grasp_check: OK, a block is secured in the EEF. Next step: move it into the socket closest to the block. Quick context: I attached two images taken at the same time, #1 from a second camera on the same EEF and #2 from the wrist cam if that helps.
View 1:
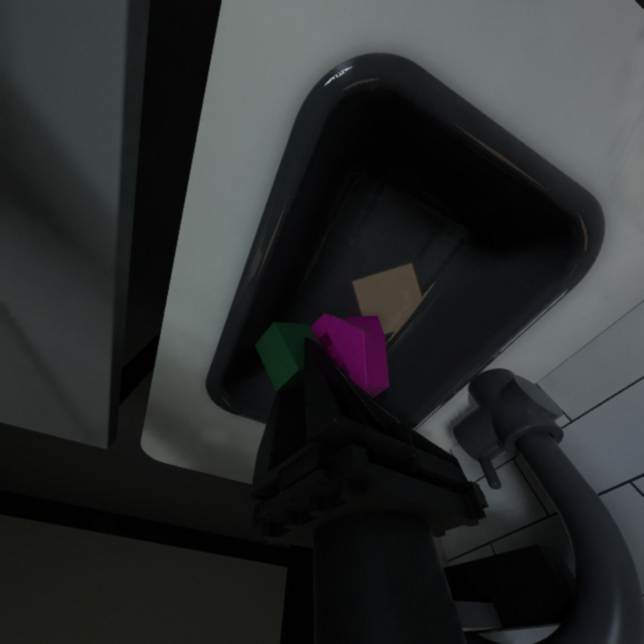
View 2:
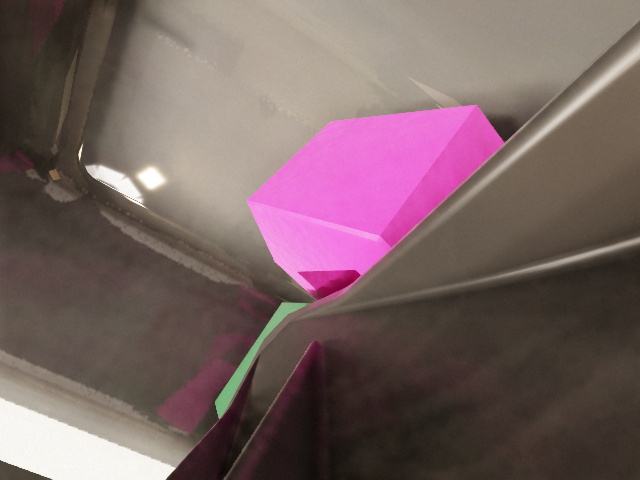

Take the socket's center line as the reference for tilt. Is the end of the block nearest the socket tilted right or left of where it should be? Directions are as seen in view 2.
left

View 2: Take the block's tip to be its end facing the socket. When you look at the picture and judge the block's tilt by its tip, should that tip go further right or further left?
The tip should go further right.

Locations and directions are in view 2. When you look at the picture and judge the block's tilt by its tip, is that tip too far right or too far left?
The tip is too far left.

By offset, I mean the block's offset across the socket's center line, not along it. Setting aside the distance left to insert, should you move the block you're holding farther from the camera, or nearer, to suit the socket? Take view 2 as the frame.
Nearer

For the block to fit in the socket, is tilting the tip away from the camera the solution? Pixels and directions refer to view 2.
No

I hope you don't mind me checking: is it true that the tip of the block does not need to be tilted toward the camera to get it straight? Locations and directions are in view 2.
No

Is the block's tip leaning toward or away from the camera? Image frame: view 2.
It's leaning away from the camera.
